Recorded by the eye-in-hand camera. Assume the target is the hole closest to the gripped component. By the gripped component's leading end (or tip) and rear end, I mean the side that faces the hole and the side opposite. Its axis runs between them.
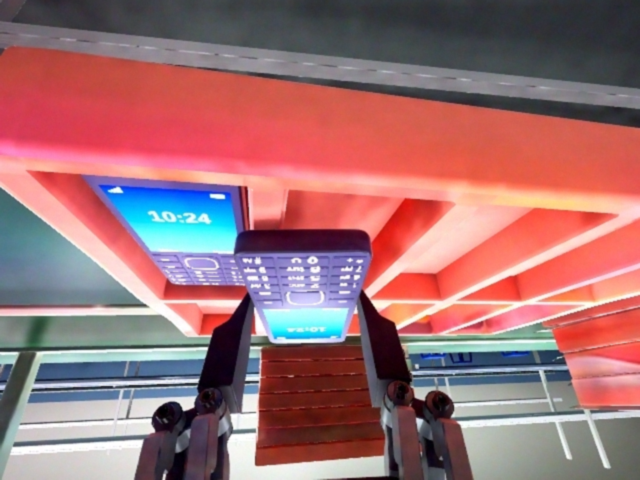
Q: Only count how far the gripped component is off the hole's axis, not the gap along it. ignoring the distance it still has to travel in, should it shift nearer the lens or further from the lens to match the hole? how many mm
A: nearer the lens, 13 mm
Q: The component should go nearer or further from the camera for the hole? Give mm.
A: Nearer, 13 mm.
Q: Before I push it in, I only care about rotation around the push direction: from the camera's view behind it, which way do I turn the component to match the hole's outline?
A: Clockwise
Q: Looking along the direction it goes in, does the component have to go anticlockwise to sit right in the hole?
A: No
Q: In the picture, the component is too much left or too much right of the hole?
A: Too much left
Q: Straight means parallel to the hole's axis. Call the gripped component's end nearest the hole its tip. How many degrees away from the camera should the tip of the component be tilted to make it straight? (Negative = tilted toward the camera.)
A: -7°
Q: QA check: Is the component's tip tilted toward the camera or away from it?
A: The tip is tilted 7° away from the camera.
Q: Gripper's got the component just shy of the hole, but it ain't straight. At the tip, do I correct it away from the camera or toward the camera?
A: Toward
